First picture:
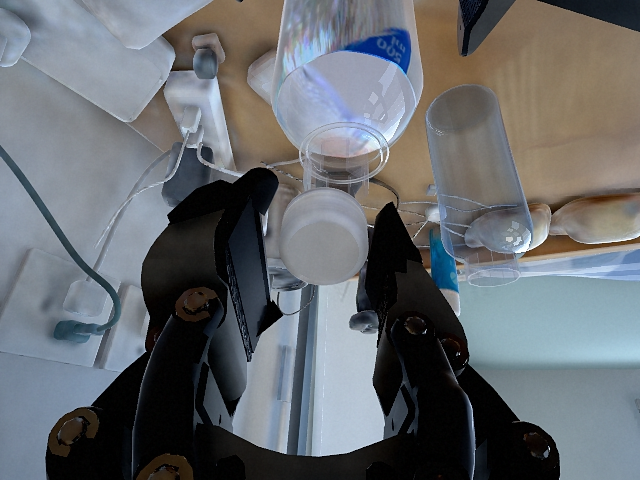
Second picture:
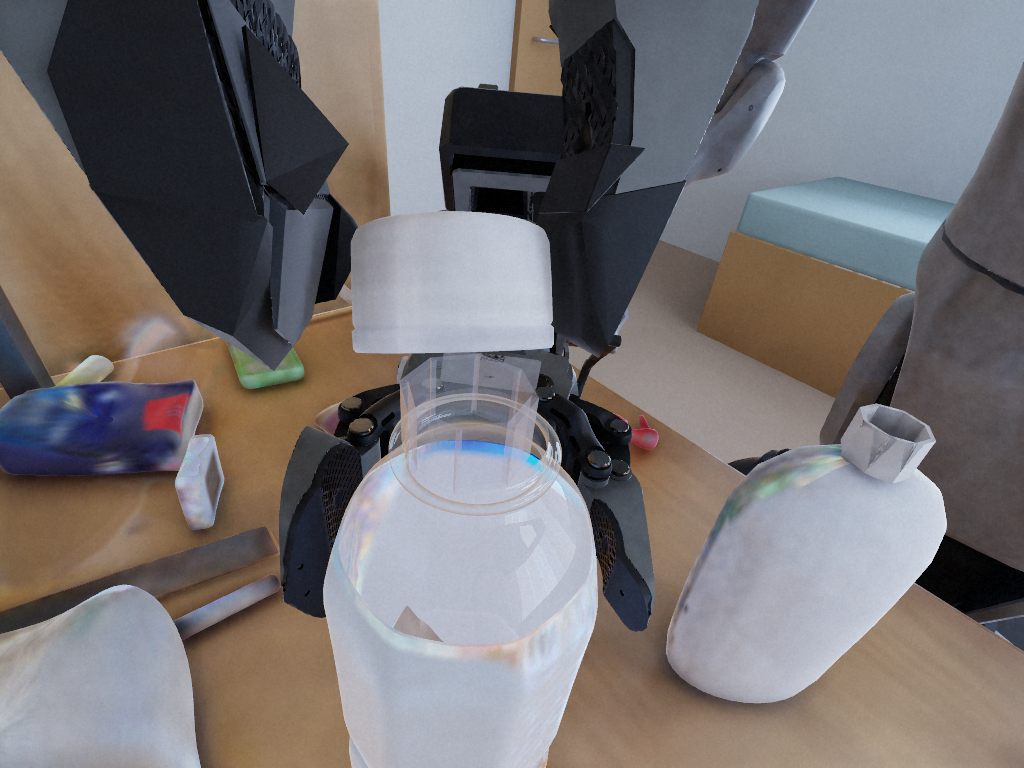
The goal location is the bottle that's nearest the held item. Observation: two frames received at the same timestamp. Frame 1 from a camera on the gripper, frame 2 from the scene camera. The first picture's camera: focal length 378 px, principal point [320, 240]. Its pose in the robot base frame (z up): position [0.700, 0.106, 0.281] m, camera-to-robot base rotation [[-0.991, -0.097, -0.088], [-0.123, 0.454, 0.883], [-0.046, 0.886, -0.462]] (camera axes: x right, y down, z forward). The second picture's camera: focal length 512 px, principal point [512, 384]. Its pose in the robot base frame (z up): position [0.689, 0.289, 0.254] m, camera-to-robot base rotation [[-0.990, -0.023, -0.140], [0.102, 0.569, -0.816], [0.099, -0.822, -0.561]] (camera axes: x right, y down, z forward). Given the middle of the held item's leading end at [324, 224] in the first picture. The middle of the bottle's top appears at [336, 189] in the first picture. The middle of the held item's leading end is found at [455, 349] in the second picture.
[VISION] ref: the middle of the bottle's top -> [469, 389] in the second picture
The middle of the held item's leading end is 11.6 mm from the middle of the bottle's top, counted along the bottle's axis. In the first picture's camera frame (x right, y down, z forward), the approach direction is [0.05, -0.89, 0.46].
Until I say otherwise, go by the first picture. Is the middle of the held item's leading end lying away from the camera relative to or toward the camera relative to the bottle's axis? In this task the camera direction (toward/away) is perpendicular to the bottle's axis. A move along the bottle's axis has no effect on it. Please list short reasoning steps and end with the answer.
The first picture: leading end at [324, 224], bottle at [336, 189]
The second picture: leading end at [455, 349], bottle at [469, 389]
Let g be the gap along the axis, d the offset away from the first picture's camera, and s the offset to the right in the first picture
s ≈ -3.6 mm
In the first picture it looks 12.7 mm out along the axis: 0.82 g + 0.58 d + 0.01 s = 12.7
In the second picture it looks 6.0 mm out along the axis: 0.82 g - 0.56 d + 0.11 s = 6.0
Solving: g = 11.6 mm, d = 5.6 mm
Answer: Away
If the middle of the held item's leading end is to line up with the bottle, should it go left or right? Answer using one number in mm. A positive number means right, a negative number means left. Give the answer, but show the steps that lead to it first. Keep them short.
Leading end at [324, 224], bottle at [336, 189]
Gap along the axis ≈ 11.6 mm
Pushed straight on, it lands at [325, 197]
Its miss has a component of 9.9 px left
Scale that way ≈ 2.76 px/mm
Offset = 9.9 / 2.76 = 3.6 mm
Answer: 3.6
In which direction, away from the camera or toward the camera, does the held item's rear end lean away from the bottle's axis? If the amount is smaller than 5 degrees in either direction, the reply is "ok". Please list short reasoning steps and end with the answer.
If it were straight, the held item would be seen about 60° from end-on
It's seen about 31° from end-on
Its rear end leans 60 - 31 = 29° toward the camera, so its leading end points away from the camera
Answer: Toward
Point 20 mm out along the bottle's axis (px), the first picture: [334, 238]
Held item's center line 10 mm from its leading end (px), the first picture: [323, 240]
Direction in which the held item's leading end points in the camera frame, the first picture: [0.04, -0.55, 0.84]
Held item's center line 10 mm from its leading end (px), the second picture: [453, 282]
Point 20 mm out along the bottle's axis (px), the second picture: [475, 282]
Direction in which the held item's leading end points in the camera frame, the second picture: [0.02, 0.99, 0.10]
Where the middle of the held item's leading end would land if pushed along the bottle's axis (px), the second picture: [453, 409]
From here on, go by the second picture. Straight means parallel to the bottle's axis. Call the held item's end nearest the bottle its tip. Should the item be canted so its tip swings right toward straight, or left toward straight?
Left
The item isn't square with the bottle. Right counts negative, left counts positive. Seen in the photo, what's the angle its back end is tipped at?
5°
